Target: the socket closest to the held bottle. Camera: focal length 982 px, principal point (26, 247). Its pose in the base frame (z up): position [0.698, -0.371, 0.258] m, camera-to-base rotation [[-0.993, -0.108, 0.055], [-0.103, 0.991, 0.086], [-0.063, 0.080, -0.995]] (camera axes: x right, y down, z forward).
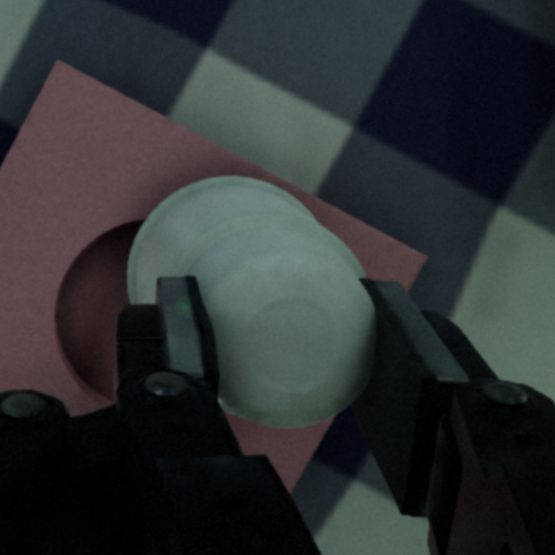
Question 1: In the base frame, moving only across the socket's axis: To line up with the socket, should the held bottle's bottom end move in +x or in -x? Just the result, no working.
+x
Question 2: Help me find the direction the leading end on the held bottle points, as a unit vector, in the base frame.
[0.00, -0.04, -1.00]
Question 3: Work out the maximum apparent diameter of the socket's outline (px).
207 px
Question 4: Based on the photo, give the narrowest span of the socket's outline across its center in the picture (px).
202 px
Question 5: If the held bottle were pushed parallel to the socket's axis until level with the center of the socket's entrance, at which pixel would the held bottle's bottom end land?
(225, 275)
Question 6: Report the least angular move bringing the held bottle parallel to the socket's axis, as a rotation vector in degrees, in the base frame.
[2, 0, 0]
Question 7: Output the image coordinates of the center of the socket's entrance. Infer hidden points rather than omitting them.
(156, 320)
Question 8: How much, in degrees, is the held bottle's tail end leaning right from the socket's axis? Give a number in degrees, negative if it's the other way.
0
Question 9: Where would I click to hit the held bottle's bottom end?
(227, 276)
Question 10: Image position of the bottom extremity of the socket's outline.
(155, 421)
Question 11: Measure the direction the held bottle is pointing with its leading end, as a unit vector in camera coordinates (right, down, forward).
[0.07, -0.12, 0.99]
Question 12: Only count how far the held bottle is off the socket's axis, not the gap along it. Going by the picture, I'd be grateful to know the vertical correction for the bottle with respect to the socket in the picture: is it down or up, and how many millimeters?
Down, 11 mm
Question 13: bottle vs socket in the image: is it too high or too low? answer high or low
high
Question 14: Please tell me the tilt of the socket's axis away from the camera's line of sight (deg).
10°
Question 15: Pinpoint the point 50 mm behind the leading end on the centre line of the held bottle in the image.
(267, 318)
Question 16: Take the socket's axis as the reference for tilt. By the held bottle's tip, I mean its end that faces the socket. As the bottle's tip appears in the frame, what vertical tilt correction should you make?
Tip tilted down
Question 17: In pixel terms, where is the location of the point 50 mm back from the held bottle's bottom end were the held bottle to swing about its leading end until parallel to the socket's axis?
(268, 308)
